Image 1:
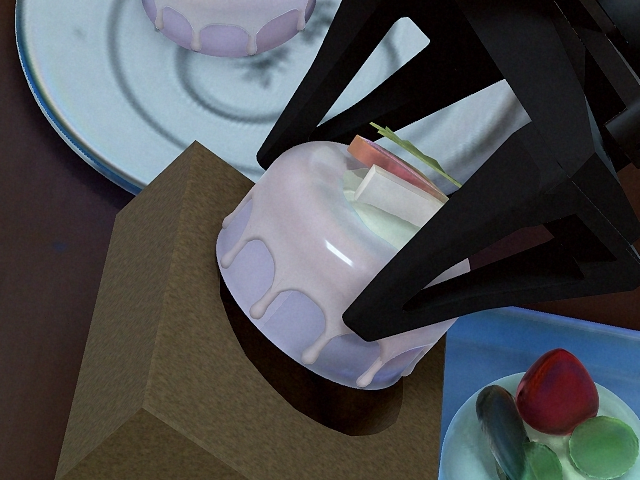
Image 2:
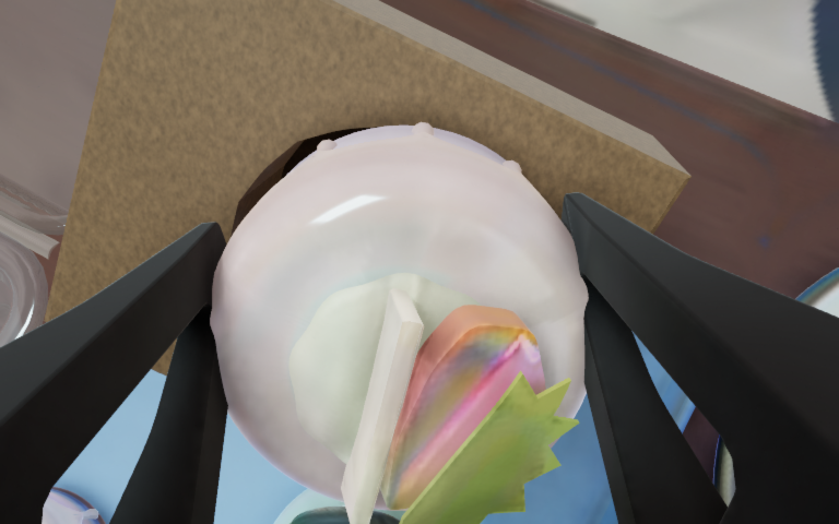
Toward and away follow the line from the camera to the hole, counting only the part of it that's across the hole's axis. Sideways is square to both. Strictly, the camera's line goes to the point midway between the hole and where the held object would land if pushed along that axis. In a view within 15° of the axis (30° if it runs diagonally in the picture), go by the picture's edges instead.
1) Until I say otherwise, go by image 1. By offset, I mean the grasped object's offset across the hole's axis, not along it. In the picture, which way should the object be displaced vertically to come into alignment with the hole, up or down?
Down
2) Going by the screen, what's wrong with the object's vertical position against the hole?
It's high
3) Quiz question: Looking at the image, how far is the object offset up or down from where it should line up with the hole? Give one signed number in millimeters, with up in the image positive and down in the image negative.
+7.0 mm
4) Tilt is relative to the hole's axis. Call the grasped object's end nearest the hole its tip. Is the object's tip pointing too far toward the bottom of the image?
Yes
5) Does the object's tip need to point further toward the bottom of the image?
No
